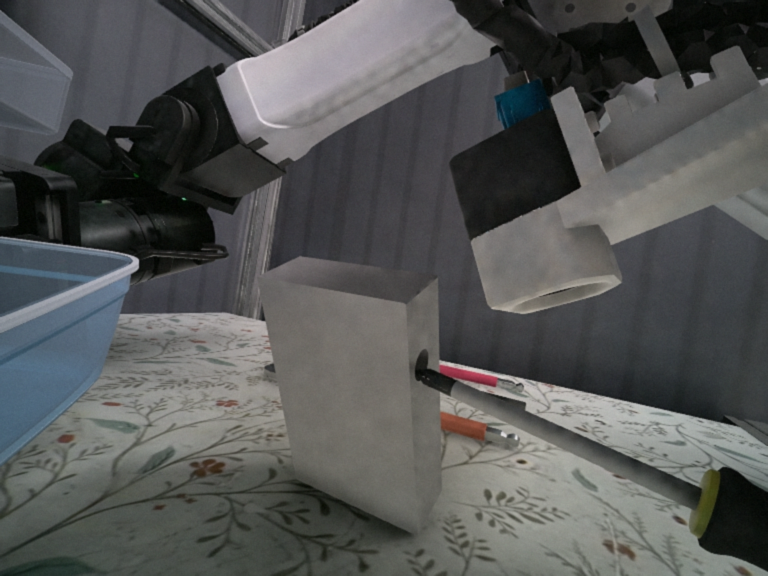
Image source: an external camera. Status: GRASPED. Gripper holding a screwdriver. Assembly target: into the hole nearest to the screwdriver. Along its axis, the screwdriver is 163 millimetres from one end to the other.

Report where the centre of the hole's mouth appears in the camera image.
(421, 365)
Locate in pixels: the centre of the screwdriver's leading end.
(415, 371)
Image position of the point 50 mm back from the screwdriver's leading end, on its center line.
(574, 443)
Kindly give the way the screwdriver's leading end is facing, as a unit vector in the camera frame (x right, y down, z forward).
[-0.78, -0.26, 0.57]
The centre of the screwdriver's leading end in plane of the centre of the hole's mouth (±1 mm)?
Yes
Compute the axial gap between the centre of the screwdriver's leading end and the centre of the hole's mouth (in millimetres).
0 mm
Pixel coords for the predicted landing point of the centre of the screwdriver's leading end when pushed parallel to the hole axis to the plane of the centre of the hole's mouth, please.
(415, 371)
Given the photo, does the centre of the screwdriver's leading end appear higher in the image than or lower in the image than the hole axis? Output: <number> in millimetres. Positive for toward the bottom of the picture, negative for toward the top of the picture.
2
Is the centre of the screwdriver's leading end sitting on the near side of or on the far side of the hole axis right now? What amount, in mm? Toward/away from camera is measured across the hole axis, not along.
Near side, 4 mm
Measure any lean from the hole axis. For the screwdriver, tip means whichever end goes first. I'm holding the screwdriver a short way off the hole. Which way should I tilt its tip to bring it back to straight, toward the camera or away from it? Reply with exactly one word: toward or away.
toward
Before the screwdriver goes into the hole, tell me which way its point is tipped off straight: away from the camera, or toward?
Away
